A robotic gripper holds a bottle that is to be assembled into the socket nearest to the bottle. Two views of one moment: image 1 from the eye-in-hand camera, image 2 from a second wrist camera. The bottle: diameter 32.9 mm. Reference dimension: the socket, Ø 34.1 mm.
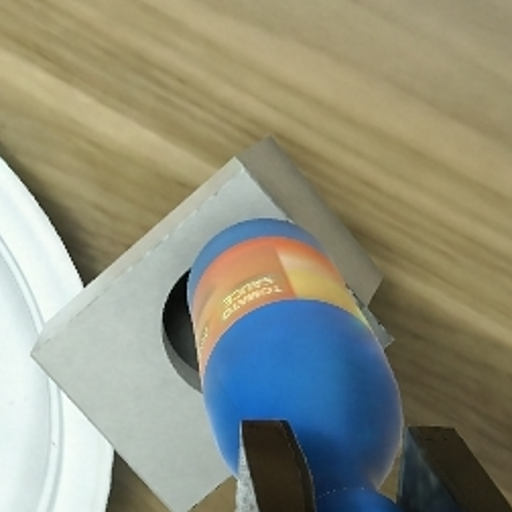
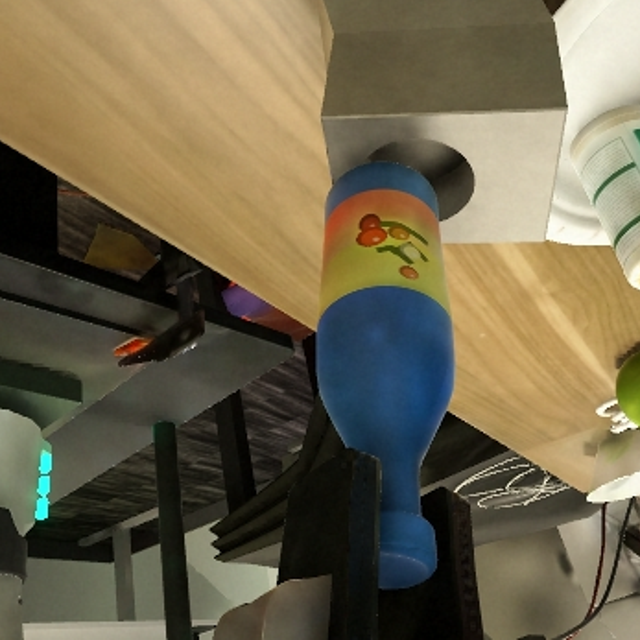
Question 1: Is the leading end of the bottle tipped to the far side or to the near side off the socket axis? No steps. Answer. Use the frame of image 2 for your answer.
Far side

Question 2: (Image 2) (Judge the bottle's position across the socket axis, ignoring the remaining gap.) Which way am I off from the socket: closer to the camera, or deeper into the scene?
Deeper into the scene.

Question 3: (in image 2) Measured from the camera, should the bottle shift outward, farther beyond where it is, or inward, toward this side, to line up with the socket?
Inward

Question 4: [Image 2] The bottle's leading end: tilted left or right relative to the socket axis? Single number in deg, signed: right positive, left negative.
-4
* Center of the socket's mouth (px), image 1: (237, 327)
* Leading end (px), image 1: (262, 289)
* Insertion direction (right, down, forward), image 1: [0.04, -0.14, 0.99]
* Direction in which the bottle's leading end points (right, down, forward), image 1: [-0.01, -0.31, 0.95]
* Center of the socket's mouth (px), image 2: (415, 185)
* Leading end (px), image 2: (381, 207)
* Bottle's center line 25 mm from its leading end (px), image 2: (382, 264)
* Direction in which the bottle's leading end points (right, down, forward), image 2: [0.02, -0.70, 0.71]
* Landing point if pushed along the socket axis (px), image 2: (382, 195)
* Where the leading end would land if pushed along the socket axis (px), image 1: (260, 285)

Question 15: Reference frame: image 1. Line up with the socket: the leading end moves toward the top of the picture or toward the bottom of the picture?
Down

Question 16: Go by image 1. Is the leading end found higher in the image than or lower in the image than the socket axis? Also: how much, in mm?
10 mm higher
